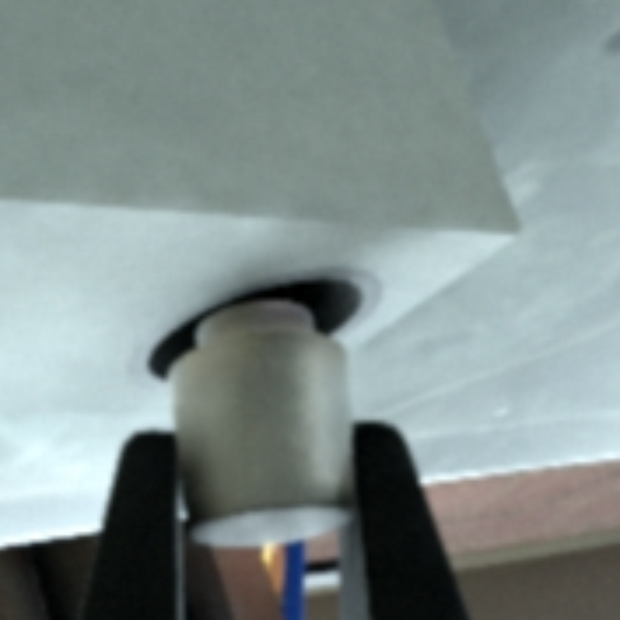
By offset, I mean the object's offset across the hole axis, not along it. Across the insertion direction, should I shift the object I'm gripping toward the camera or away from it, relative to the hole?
I should shift it away from the camera.

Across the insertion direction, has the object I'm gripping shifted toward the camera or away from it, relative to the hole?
It has shifted toward the camera.

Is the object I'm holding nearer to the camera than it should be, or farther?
It's nearer than it should be.

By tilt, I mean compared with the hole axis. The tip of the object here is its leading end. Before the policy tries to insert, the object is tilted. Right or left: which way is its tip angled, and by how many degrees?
Right, 11.2 degrees

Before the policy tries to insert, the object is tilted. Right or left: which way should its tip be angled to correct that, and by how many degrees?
Left, 11.2 degrees
